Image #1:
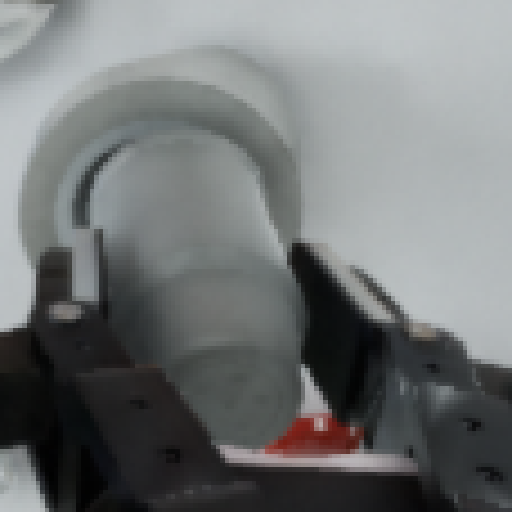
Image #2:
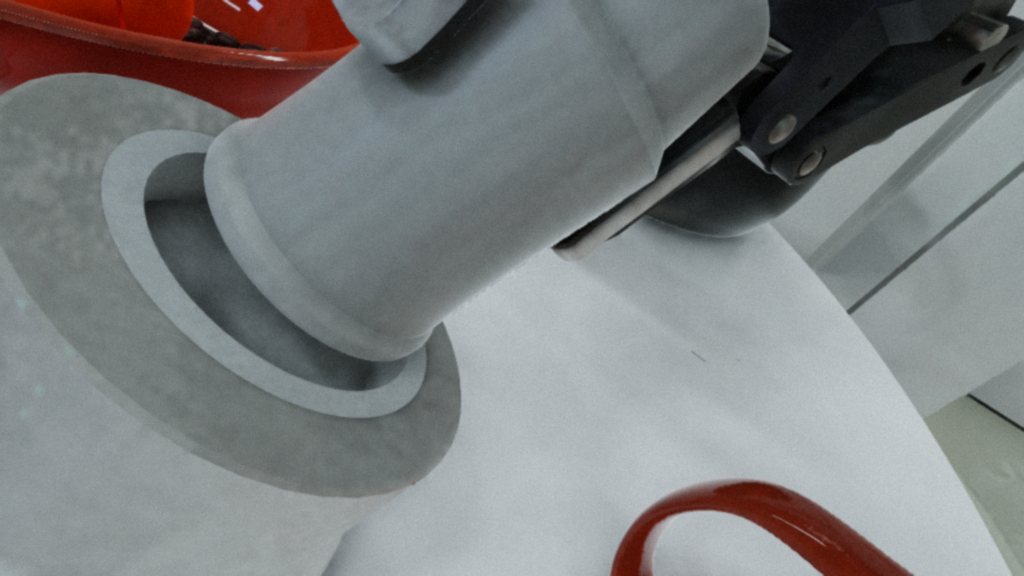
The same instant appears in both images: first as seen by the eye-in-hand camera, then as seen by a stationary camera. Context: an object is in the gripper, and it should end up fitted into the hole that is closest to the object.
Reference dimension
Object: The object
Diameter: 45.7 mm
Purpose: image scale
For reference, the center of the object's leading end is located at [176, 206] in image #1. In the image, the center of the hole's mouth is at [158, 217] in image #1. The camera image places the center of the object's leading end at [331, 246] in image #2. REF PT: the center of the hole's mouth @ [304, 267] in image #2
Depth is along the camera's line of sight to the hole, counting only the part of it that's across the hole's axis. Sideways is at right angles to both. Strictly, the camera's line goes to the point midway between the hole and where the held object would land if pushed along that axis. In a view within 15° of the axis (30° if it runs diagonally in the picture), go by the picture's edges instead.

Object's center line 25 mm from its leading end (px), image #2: [444, 163]
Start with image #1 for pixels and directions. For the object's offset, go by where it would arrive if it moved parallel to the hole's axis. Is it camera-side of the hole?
Yes.
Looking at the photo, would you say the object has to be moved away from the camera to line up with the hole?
Yes
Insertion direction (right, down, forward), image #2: [-0.77, 0.60, 0.24]
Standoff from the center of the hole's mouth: 2.8 mm
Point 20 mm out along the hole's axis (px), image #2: [392, 187]
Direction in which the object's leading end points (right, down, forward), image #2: [-0.82, 0.51, 0.27]
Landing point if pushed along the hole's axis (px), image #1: [175, 202]
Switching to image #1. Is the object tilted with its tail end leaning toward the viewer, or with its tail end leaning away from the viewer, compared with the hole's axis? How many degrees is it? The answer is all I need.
6.3 degrees away
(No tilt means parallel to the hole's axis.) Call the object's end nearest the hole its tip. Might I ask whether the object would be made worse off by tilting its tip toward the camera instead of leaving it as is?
Yes
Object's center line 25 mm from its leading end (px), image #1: [188, 258]
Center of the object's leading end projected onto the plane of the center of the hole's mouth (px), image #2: [320, 256]
